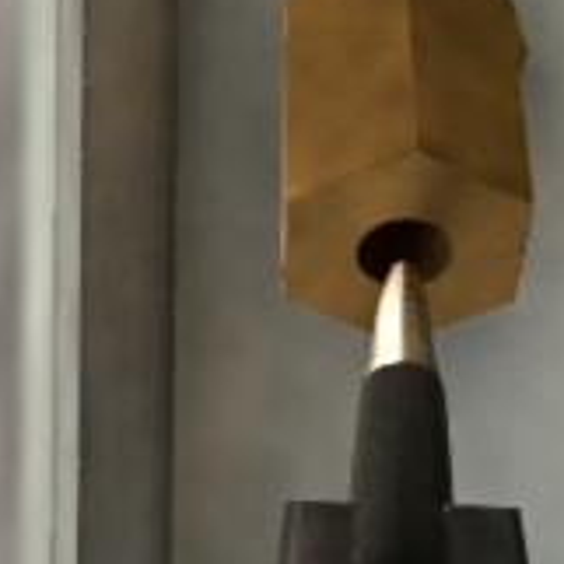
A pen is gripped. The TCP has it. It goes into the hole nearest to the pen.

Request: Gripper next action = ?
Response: Swing the pen's tail end 2.5 deg right and 10.1 deg away from the camera, pivoting on its leading end. Shift the pen 1.8 mm away from the camera. Then slide it straight in.

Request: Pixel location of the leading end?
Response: (403, 271)

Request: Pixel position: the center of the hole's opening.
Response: (404, 253)

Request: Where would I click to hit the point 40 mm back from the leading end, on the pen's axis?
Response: (400, 493)

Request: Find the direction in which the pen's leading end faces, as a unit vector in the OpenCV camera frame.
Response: [0.04, -0.71, 0.70]

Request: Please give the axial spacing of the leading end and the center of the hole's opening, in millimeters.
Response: 4.7 mm

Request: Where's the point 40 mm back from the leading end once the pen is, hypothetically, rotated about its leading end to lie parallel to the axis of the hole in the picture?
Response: (418, 533)

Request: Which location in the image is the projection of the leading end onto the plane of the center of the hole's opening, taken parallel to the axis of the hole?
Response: (402, 243)
